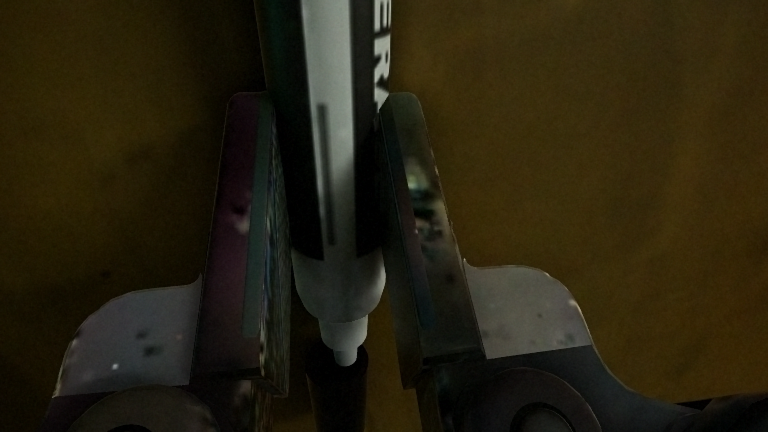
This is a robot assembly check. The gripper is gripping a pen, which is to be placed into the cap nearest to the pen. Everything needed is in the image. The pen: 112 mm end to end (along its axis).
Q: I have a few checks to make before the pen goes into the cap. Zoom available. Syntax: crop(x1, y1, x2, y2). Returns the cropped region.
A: crop(270, 240, 440, 410)
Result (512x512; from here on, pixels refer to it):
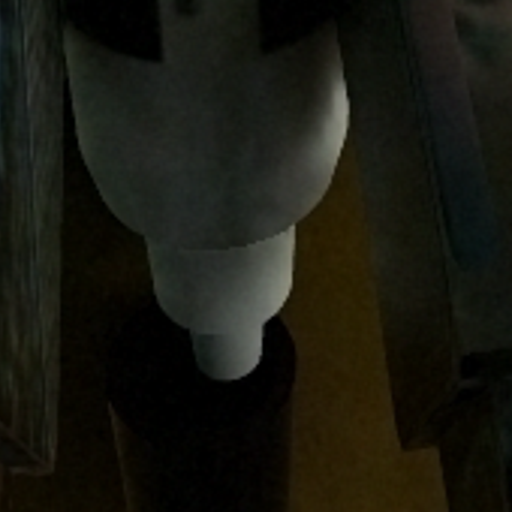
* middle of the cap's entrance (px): [201, 363]
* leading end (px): [228, 351]
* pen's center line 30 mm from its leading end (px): [209, 43]
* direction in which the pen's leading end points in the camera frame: [-0.02, 0.83, 0.56]
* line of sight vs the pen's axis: 37°
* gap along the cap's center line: 0.9 mm
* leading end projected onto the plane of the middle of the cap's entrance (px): [228, 359]

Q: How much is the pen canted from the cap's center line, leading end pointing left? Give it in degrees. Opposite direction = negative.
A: -1

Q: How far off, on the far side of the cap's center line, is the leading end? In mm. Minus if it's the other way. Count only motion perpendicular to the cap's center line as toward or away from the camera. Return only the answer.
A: +0.2
